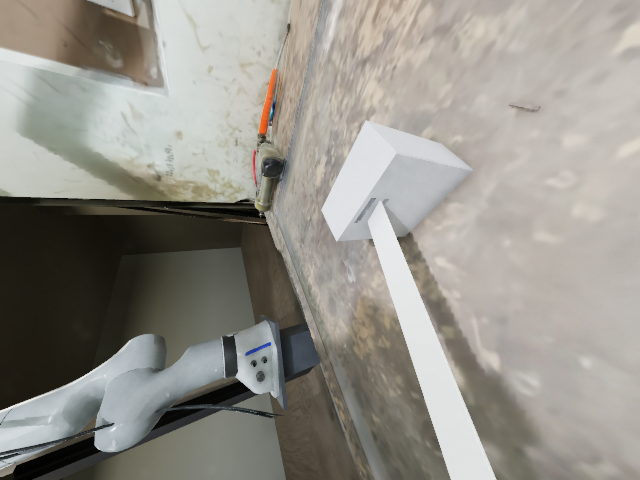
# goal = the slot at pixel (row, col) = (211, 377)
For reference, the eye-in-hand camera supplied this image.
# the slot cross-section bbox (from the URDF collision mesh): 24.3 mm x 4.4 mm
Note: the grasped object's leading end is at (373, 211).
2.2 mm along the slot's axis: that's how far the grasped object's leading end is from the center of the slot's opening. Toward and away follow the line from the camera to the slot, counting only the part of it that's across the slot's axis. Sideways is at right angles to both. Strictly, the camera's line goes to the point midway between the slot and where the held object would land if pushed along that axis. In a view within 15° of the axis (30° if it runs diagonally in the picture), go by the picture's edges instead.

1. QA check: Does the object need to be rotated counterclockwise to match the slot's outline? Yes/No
No
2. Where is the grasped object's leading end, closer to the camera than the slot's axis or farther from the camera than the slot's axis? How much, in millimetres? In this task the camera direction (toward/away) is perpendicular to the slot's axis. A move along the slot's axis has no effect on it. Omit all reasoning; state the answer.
closer, 6.0 mm
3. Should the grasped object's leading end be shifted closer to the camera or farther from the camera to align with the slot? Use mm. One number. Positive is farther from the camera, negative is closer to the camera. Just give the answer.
6.0
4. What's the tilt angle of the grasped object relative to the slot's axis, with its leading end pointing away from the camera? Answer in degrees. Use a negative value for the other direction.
12
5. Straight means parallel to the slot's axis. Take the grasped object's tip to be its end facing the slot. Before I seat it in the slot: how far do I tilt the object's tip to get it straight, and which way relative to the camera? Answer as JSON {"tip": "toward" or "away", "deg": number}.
{"tip": "toward", "deg": 12}
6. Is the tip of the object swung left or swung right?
It's swung right.
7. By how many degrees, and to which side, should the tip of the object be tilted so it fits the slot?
10° to the left
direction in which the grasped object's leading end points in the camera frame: [-0.09, -0.78, 0.62]
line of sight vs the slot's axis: 60°
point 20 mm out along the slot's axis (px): (391, 232)
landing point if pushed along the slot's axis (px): (372, 209)
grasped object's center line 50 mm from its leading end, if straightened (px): (415, 273)
